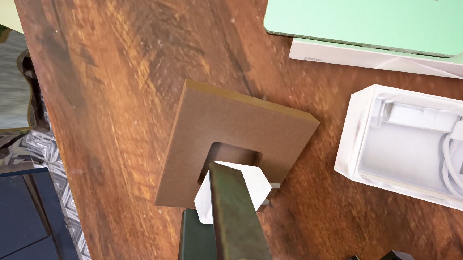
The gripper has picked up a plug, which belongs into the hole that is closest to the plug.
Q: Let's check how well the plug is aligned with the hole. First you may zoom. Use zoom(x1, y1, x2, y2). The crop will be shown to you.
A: zoom(150, 100, 310, 260)
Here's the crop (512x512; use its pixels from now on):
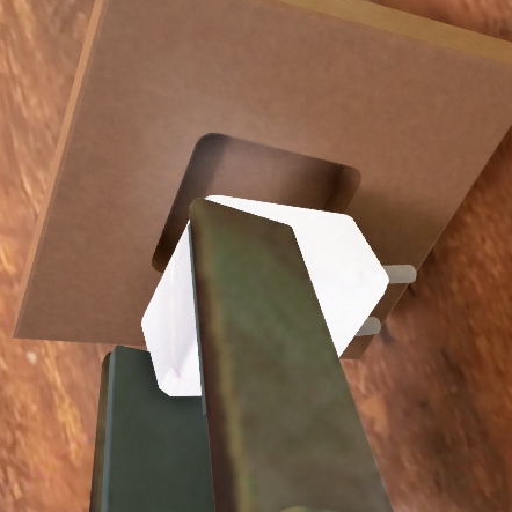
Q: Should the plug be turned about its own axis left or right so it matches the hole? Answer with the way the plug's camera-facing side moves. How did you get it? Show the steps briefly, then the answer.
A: Across its leading end, its midline runs from (165, 264) to (317, 268)
Matched to the hole, that would run from (163, 267) to (319, 266)
So it's rolled about 3° right
Answer: Left
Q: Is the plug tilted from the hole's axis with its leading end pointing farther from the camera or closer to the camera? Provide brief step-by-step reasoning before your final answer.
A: If it were straight, the plug would be seen about 48° from end-on
It's seen about 54° from end-on
Its rear end leans 54 - 48 = 6° farther from the camera, so its leading end points closer to the camera
Answer: Closer
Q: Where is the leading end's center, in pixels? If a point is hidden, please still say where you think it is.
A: (246, 266)
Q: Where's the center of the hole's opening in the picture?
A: (256, 221)
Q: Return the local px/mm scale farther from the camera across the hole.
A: 2.8
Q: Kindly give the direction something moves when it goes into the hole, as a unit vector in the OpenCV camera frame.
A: [-0.20, -0.53, 0.82]
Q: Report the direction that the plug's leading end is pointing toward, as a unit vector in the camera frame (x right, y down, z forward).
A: [-0.32, -0.57, 0.75]
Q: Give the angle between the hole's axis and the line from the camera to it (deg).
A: 45°
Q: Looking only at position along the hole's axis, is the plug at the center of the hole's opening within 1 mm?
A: No
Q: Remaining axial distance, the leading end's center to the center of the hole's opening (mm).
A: 14.3 mm
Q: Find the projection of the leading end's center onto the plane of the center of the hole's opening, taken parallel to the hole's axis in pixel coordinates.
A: (236, 225)
